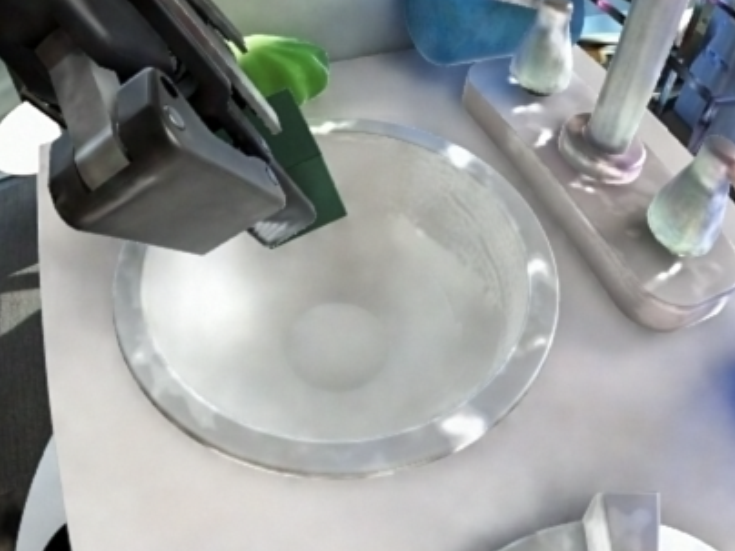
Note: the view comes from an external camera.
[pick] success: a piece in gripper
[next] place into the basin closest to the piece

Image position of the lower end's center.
x=294, y=197

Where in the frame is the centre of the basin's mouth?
x=335, y=253

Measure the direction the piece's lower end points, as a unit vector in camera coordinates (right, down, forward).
[0.28, 0.35, 0.89]

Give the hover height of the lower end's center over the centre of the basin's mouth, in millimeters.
7.2 mm

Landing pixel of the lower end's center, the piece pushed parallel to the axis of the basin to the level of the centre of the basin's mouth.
x=295, y=210

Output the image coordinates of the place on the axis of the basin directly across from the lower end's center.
x=334, y=240

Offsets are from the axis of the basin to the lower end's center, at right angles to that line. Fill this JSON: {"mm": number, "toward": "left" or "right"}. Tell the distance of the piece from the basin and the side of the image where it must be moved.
{"mm": 13.6, "toward": "right"}

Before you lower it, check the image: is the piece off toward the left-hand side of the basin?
Yes

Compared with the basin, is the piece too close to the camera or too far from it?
Too far

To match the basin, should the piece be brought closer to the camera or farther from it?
Closer

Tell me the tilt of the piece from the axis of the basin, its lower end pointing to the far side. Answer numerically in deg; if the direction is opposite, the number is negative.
9

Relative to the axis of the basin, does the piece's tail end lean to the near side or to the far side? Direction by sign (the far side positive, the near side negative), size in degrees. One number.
-9

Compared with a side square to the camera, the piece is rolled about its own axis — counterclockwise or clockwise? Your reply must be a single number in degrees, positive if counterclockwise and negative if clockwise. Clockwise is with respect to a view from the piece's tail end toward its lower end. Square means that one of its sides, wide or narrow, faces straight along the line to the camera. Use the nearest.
-5

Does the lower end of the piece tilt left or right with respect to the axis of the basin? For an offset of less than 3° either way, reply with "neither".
Right
